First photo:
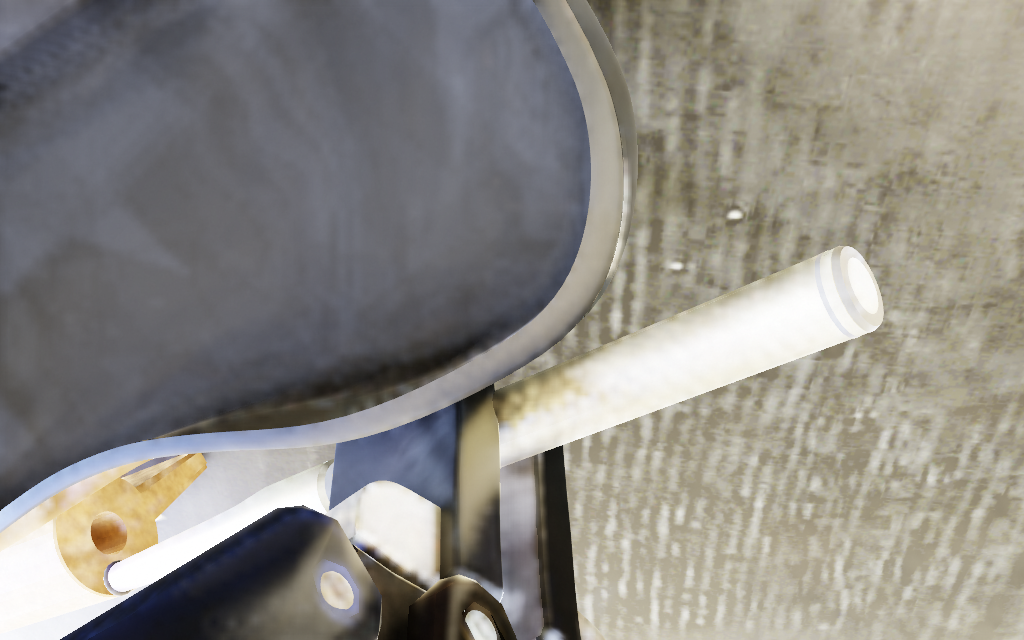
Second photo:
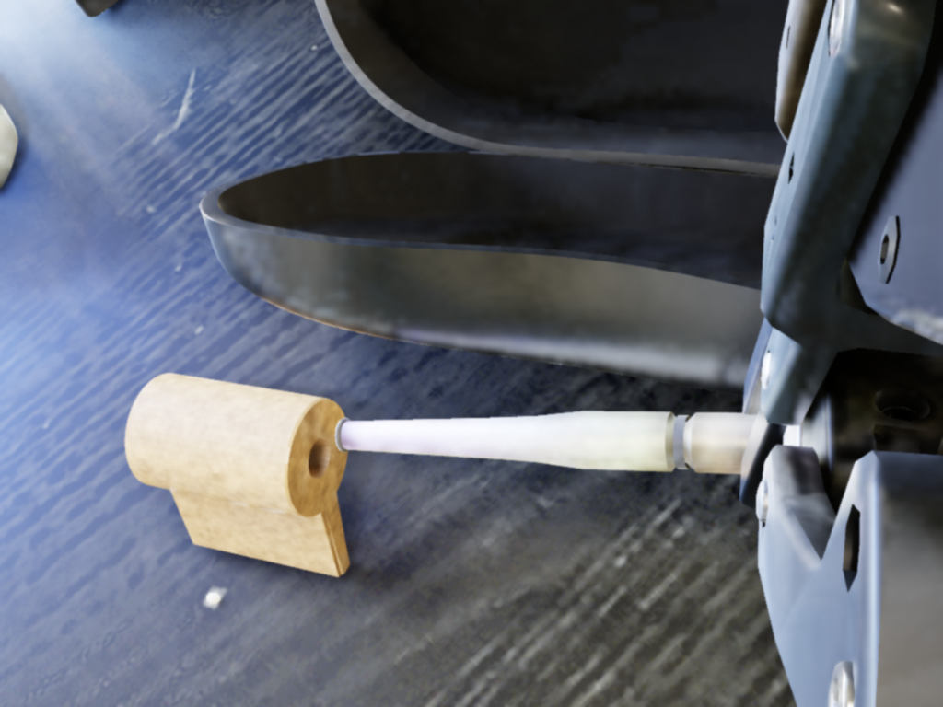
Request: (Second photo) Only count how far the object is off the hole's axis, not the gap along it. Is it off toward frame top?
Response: Yes

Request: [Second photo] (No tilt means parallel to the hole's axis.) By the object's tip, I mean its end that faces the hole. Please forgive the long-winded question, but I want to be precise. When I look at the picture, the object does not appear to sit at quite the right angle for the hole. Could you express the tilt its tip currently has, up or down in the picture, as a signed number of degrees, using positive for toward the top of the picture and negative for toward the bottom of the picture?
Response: -7°

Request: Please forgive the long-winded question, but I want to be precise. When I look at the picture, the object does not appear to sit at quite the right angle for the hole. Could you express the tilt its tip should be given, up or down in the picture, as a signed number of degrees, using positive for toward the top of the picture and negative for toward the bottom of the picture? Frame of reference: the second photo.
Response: +7°

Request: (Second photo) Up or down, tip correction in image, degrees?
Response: Up 7°

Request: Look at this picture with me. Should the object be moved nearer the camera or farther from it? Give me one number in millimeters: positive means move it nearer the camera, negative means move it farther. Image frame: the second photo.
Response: -11.4 mm

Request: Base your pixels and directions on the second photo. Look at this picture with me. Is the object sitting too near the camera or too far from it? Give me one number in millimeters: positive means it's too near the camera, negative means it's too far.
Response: +11.4 mm

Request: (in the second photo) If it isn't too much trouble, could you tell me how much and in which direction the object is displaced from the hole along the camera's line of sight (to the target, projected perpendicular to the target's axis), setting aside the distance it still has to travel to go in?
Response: 11.4 mm toward the camera
